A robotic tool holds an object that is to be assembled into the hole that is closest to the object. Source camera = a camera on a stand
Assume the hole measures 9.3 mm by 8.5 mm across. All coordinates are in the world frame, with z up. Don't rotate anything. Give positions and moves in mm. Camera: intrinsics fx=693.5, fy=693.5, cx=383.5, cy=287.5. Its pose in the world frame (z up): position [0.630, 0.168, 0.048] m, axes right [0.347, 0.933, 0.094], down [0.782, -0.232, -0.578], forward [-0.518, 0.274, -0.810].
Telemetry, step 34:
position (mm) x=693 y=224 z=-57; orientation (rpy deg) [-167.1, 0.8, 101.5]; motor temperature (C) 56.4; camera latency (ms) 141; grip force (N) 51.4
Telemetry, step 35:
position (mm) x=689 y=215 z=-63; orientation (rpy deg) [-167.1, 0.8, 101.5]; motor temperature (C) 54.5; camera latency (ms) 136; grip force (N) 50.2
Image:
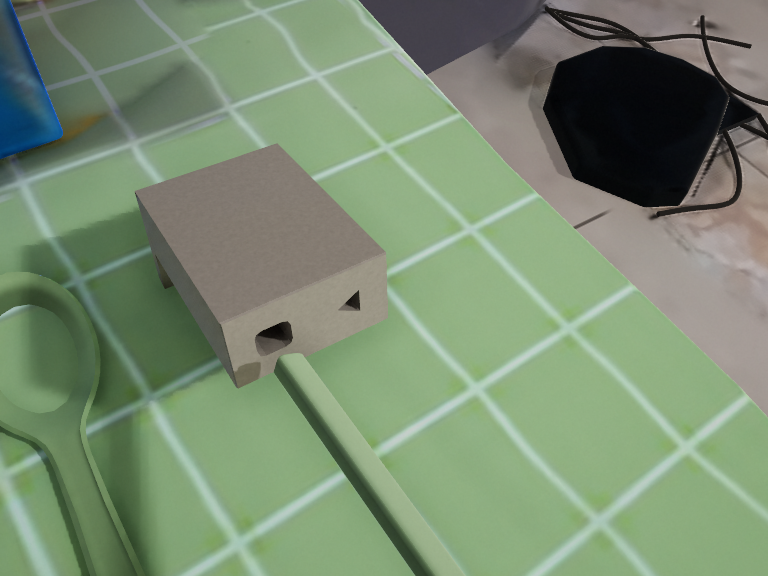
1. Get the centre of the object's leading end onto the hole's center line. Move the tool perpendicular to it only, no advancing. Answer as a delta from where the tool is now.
x=0 y=1 z=0
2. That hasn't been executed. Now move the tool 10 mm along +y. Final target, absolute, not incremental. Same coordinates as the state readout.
x=689 y=225 z=-63
